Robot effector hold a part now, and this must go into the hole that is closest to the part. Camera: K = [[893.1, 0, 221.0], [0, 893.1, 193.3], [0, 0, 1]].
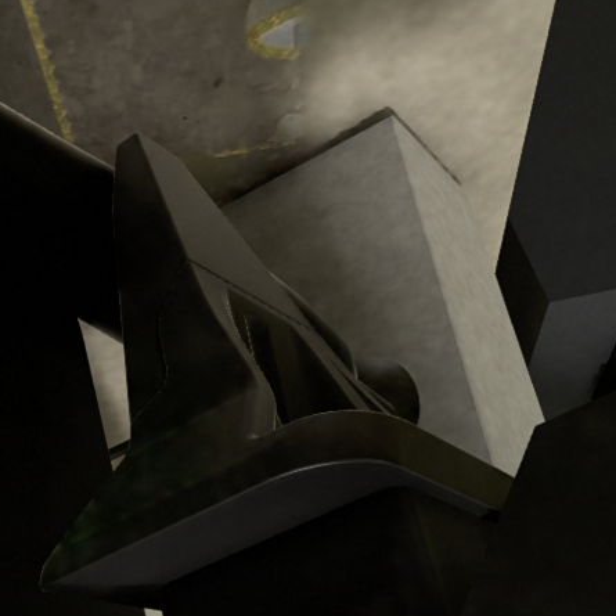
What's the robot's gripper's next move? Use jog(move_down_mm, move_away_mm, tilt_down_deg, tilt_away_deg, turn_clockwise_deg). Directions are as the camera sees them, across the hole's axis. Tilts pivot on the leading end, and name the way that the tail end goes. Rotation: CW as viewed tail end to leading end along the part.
jog(0.2, 15.5, 1, -4, 0)
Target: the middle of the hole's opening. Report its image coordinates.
[367, 411]
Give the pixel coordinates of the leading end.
[381, 418]
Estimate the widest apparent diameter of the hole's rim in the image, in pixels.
115
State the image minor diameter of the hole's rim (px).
98
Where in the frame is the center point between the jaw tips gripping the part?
[78, 205]
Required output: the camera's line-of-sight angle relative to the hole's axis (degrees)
33
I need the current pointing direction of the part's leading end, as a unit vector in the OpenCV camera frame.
[0.64, 0.48, 0.60]
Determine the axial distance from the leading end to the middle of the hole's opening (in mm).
17.8
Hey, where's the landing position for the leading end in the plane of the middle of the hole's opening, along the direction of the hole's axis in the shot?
[419, 441]
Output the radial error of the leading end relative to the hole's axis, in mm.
15.5
